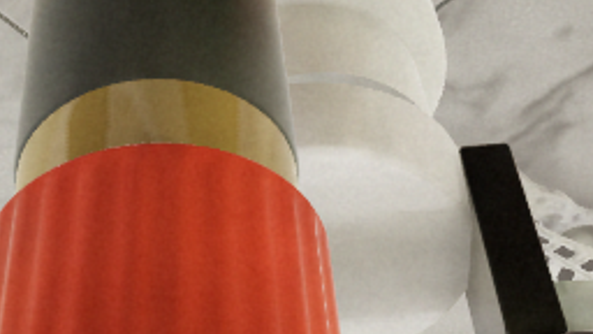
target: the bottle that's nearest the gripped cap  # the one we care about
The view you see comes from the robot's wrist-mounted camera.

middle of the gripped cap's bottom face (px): (310, 200)
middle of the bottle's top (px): (312, 177)
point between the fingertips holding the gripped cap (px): (310, 201)
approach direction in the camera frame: [-0.11, -0.69, 0.72]

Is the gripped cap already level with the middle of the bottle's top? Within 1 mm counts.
no
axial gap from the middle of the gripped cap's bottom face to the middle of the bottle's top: 6.6 mm
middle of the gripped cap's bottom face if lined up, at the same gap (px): (317, 207)
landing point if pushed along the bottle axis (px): (305, 169)

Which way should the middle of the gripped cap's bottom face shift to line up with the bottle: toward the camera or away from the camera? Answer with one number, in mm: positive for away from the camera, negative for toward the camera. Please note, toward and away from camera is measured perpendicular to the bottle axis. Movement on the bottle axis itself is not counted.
1.8

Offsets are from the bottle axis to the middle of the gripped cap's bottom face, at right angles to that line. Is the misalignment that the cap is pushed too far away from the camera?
No

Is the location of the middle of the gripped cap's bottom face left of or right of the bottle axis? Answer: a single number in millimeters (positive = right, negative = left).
-0.9

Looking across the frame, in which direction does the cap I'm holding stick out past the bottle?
To the left.
